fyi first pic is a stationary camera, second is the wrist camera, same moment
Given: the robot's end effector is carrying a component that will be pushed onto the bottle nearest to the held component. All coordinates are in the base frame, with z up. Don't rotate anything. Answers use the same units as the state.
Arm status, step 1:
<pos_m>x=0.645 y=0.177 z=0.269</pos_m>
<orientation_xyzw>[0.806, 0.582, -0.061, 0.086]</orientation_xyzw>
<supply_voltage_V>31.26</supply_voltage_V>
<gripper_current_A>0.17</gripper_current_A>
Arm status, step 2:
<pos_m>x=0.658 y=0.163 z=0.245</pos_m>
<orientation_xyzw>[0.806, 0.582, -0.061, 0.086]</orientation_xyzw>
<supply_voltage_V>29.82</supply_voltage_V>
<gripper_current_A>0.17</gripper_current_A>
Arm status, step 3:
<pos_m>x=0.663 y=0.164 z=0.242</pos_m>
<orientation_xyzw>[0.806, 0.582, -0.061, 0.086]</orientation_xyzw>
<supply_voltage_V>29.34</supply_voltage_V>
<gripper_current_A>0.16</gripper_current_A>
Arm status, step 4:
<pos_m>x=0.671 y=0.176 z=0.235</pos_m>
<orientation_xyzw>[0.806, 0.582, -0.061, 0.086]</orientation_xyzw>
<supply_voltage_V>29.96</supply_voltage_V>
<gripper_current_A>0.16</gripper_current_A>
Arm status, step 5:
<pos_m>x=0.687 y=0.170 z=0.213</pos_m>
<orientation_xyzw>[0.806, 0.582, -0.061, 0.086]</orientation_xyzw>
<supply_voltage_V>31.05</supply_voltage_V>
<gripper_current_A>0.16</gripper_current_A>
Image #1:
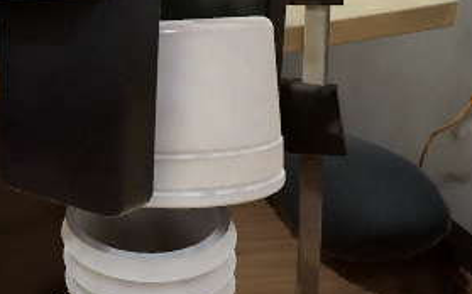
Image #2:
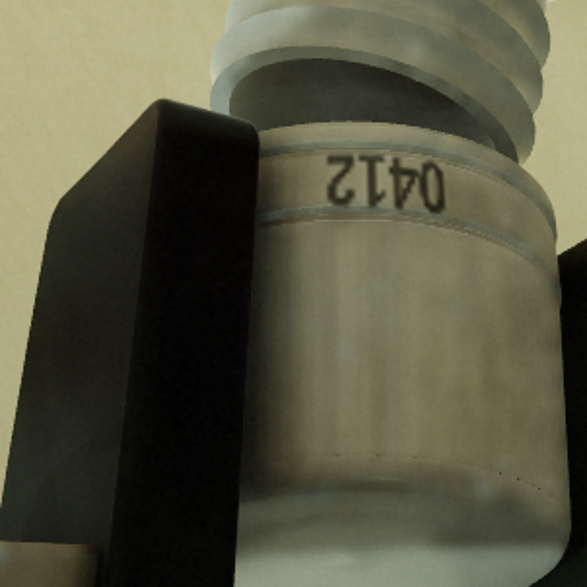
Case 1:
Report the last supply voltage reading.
31.05 V
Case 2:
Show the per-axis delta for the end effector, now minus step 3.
x=0.024 y=0.006 z=-0.029
